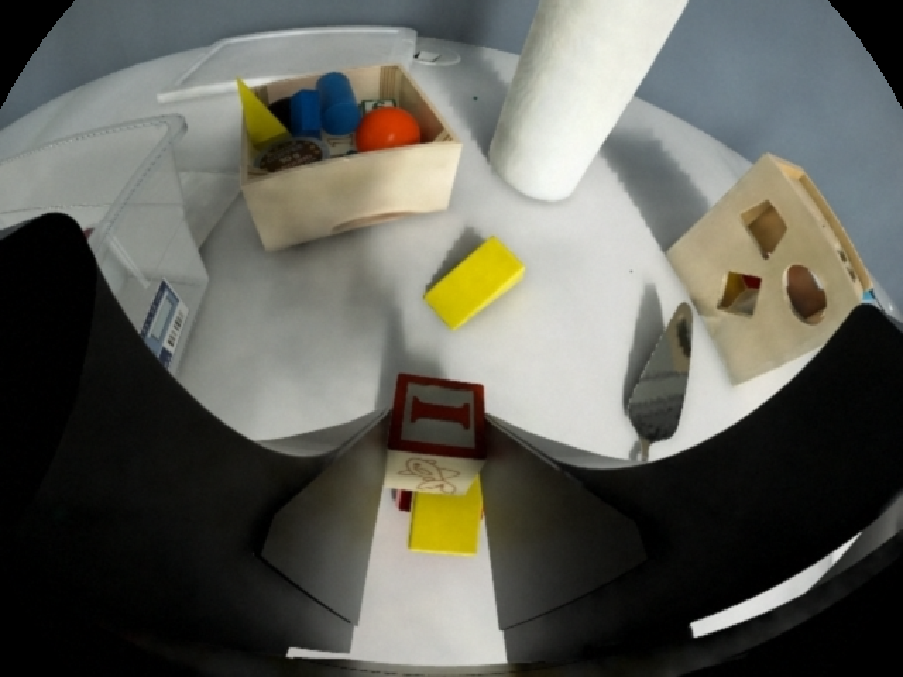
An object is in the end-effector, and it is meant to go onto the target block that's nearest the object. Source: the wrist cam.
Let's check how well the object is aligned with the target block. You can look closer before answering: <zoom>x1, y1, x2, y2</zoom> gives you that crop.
<zoom>190, 270, 570, 650</zoom>
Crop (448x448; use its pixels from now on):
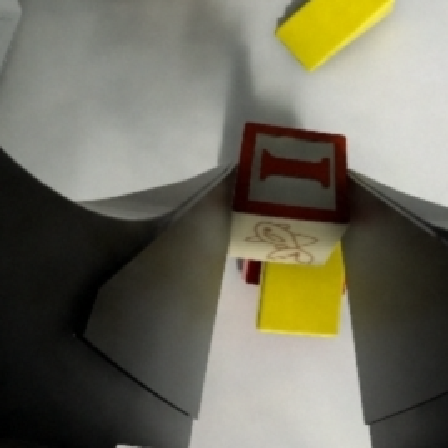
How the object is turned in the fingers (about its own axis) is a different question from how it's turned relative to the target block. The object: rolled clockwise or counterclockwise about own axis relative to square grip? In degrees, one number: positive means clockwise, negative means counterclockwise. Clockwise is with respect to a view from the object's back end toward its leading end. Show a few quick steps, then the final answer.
Across its leading end, its midline runs from [232, 215] to [324, 226]
Square in the fingers, that would run from [232, 216] to [324, 225]
So it's rolled about 1° clockwise
So: 1
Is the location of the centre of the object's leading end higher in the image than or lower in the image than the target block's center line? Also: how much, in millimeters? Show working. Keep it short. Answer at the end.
Leading end at [278, 221], target block at [307, 253]
Gap along the axis ≈ 10.9 mm
Pushed straight on, it lands at [275, 223]
Its miss has a component of 30.2 px up in the image
Scale that way ≈ 2.79 px/mm
Offset = 30.2 / 2.79 = 10.8 mm
So: Higher, 10.8 mm
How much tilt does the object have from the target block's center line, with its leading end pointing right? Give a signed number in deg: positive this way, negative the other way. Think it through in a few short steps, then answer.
Leading end at [278, 221]
30 mm back along its center line: [294, 172]
If it were straight, that would be at [291, 214]
The difference has a component of 3.4 px right
At about 3.83 px/mm, that's 3.4 / 3.83 = 0.9 mm
Its back end leans asin(0.9 / 30) = 2° that way, so its leading end points left
So: -2
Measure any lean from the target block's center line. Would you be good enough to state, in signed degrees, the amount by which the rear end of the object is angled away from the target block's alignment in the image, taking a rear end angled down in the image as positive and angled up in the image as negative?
-23°
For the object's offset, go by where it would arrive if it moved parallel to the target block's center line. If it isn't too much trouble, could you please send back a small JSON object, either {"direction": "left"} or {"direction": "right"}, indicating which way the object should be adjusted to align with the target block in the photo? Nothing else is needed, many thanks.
{"direction": "right"}
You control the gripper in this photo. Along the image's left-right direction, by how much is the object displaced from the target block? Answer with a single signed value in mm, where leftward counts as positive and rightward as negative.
+11.4 mm
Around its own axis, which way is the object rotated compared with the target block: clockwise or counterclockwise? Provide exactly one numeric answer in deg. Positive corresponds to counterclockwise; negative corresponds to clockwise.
1
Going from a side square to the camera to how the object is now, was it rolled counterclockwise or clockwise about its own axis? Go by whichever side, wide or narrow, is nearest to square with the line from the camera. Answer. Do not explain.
Counterclockwise
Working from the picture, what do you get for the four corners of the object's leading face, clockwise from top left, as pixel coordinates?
[237, 177], [324, 188], [324, 267], [227, 257]
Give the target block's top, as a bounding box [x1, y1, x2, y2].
[256, 166, 354, 337]
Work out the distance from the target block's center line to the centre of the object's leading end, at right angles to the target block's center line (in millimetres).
15.7 mm
